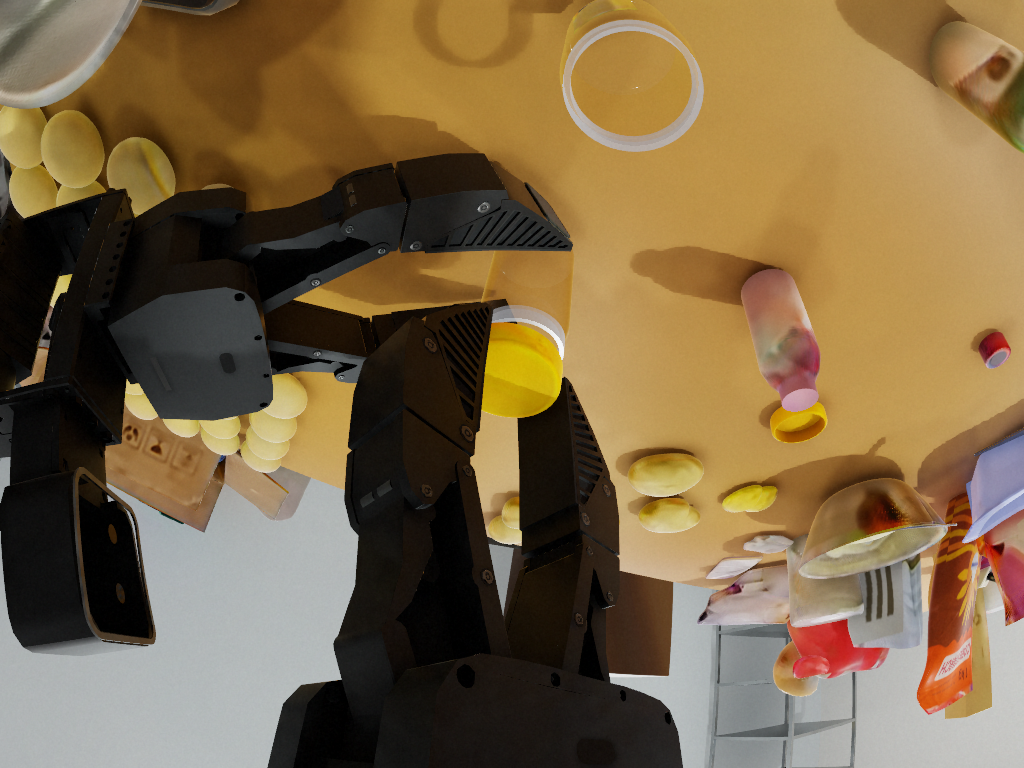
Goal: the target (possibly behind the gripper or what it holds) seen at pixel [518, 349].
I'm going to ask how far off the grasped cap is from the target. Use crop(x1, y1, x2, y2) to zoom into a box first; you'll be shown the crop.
crop(450, 240, 640, 430)
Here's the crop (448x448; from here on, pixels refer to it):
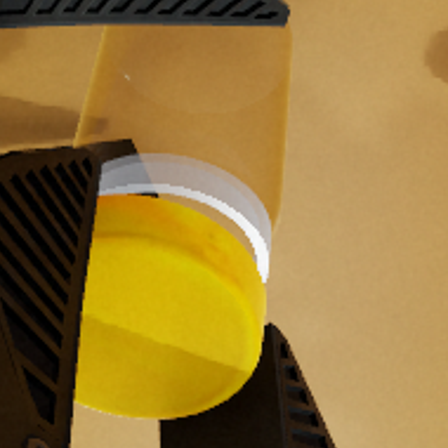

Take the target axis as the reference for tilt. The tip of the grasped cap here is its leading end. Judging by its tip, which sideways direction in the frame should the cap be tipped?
Left

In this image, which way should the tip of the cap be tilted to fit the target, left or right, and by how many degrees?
Left, 2 degrees

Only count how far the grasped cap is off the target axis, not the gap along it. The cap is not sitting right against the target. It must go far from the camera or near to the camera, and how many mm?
Far from the camera, by 2 mm.

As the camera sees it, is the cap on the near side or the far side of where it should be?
the near side

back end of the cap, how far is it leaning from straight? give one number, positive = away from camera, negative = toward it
-7°

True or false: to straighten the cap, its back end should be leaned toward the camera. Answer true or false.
false
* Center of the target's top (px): (162, 258)
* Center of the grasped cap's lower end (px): (139, 289)
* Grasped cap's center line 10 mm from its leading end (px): (129, 330)
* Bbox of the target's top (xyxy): [56, 183, 268, 324]
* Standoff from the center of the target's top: 9 mm
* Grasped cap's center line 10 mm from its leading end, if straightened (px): (131, 335)
